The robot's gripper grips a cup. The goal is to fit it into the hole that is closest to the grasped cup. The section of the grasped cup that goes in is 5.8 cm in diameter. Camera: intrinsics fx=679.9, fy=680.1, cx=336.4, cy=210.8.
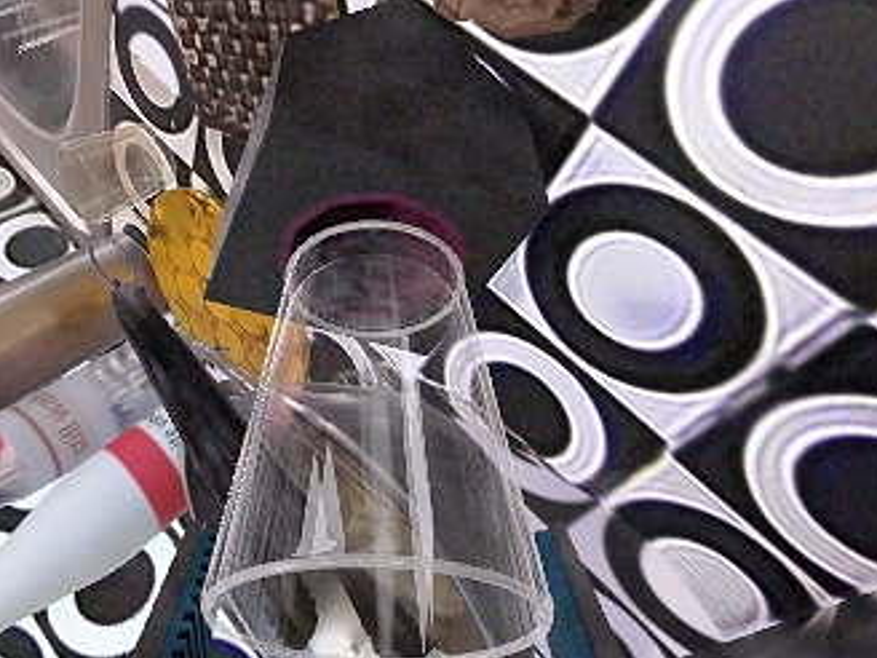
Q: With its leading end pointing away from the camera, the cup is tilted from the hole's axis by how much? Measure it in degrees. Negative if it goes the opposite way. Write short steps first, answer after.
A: Leading end at [373, 281]
50 mm back along its center line: [374, 442]
If it were straight, that would be at [373, 442]
The difference has a component of 0.7 px away from the camera
At about 2.02 px/mm, that's 0.7 / 2.02 = 0.3 mm
Its rear end leans asin(0.3 / 50) = 0° that way
So: 0

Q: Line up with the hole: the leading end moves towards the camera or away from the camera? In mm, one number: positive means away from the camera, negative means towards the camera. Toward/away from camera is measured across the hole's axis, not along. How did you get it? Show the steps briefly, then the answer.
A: Leading end at [373, 281], hole at [372, 261]
Gap along the axis ≈ 31.9 mm
Pushed straight in, it lands at [374, 206]
Its miss has a component of 54.9 px towards the camera
Scale that way ≈ 2.05 px/mm
Offset = 54.9 / 2.05 = 26.8 mm
So: 26.8
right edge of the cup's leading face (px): [463, 282]
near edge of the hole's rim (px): [372, 199]
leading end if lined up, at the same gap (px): [371, 336]
